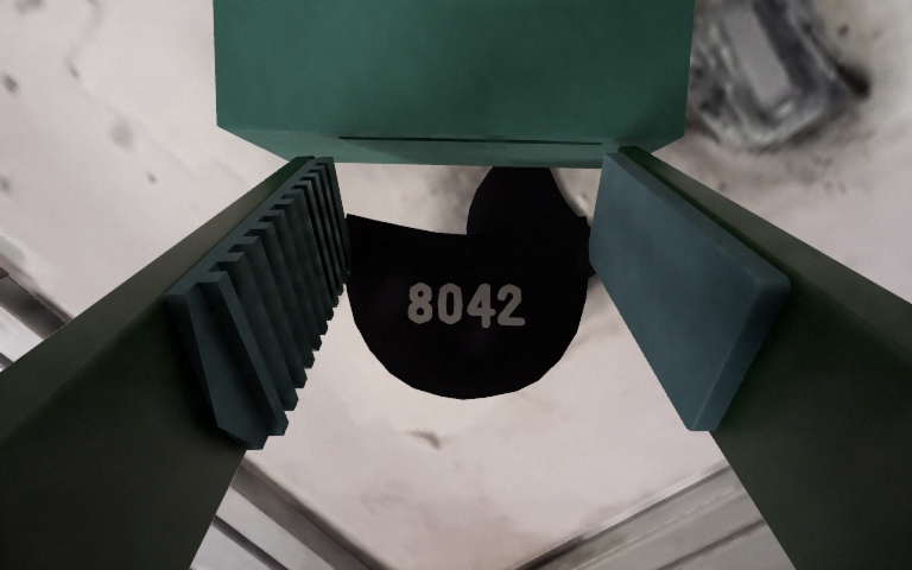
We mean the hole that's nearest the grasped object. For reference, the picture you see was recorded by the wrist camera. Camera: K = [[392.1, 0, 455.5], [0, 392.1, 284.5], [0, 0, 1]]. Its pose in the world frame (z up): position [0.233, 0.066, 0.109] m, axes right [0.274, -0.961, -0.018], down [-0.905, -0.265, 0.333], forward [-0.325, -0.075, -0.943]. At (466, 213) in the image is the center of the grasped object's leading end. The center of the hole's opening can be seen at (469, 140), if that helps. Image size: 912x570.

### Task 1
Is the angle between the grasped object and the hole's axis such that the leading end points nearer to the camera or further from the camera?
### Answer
further
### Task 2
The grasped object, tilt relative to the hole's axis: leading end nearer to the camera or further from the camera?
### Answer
further
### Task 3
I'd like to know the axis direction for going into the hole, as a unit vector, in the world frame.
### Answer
[0.94, 0.24, -0.24]
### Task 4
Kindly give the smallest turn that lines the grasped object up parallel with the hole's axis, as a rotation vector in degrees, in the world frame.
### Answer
[2, -9, 0]
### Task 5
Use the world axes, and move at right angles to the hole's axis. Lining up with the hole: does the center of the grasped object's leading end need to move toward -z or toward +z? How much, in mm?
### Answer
4 mm +z
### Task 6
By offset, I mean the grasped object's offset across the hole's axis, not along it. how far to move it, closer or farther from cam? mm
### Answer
closer, 4 mm
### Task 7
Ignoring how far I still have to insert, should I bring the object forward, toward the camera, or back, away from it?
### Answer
I should bring it forward.
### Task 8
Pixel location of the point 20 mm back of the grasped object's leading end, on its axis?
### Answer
(463, 304)
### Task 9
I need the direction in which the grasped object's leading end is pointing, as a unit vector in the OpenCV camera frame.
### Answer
[0.03, -1.00, 0.07]
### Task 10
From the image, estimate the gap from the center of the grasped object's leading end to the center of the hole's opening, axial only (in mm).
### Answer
14
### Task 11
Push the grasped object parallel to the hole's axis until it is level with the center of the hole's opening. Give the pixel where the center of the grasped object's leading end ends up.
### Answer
(468, 145)
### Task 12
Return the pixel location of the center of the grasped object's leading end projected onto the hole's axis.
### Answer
(467, 211)
